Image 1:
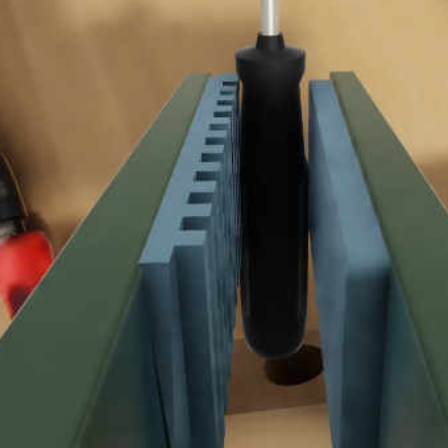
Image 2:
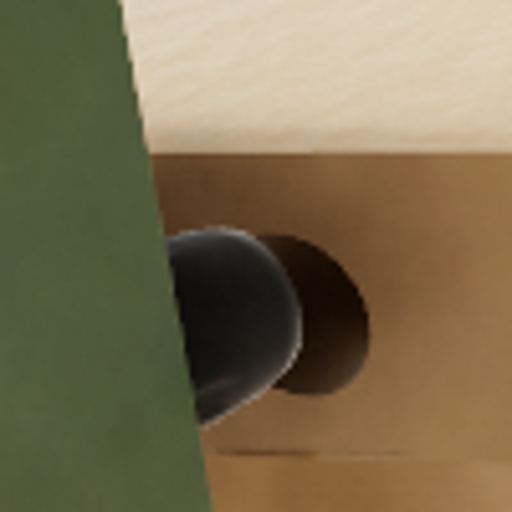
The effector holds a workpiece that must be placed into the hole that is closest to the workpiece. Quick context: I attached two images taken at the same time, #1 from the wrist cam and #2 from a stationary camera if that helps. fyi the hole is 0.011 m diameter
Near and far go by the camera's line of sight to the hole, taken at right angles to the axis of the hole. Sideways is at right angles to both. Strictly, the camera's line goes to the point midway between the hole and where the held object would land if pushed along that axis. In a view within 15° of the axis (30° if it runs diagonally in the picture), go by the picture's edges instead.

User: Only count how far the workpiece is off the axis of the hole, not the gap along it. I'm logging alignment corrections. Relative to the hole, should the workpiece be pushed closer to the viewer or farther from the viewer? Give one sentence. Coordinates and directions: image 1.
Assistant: It should be pushed farther from the viewer.
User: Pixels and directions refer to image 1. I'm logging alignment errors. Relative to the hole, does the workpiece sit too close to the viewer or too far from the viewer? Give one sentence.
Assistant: It sits too close to the viewer.
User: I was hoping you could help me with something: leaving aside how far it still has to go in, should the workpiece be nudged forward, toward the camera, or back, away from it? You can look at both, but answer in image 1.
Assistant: back
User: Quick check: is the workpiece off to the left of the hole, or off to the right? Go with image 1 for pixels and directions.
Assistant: It's off to the left.
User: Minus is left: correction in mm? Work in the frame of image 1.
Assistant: 2.6 mm
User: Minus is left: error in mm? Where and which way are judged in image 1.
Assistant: -2.6 mm
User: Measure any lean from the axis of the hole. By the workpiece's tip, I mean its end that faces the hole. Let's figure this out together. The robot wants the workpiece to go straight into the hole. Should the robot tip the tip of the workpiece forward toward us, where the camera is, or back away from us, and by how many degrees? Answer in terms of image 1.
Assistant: Forward toward us, 10 degrees.
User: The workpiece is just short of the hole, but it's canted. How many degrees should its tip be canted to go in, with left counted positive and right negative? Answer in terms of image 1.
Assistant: -8°
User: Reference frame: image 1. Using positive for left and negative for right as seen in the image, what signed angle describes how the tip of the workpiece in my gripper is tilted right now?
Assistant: 8°
